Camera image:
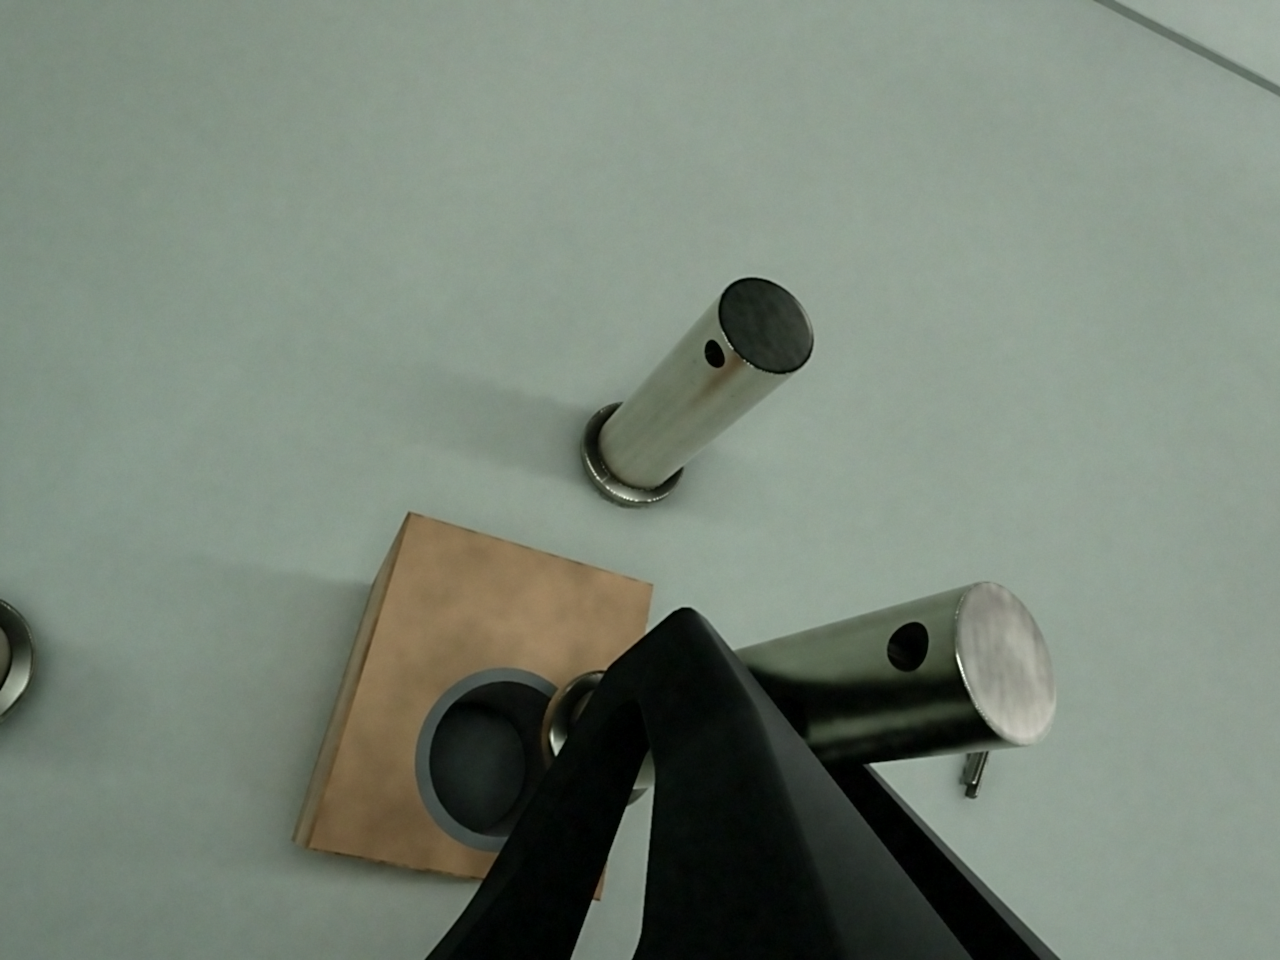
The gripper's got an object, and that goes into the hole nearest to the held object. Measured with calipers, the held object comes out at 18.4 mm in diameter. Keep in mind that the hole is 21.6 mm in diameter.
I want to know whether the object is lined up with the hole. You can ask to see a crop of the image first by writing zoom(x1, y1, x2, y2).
zoom(320, 250, 1030, 960)
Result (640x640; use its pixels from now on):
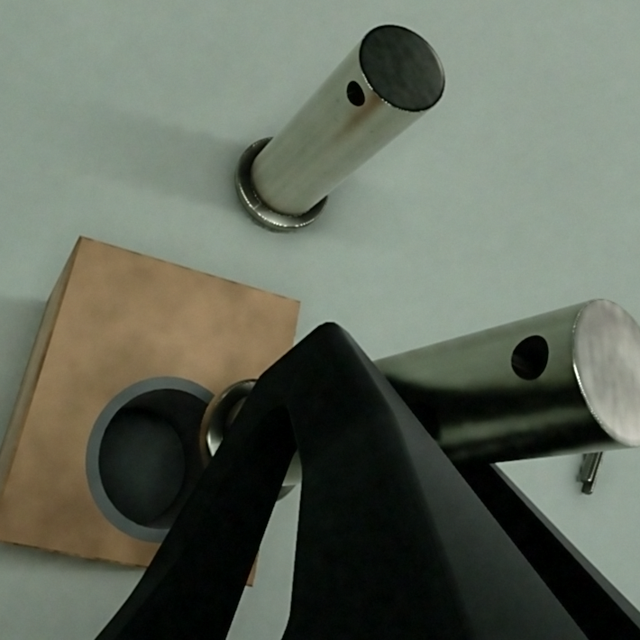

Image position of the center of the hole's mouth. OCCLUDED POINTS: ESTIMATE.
(166, 456)

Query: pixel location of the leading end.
(251, 441)

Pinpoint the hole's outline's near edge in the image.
(99, 472)

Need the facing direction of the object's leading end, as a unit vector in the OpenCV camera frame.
[-0.57, 0.33, 0.75]

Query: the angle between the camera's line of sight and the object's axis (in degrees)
32.9

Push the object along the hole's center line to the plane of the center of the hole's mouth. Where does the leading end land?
(224, 447)

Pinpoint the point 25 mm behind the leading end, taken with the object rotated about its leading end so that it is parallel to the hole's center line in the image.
(320, 426)

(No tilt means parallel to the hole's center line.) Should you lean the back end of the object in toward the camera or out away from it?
toward

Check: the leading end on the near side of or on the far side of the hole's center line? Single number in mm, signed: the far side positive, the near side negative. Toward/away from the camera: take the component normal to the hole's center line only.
10

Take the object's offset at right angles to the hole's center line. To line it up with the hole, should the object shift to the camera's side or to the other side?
the camera's side
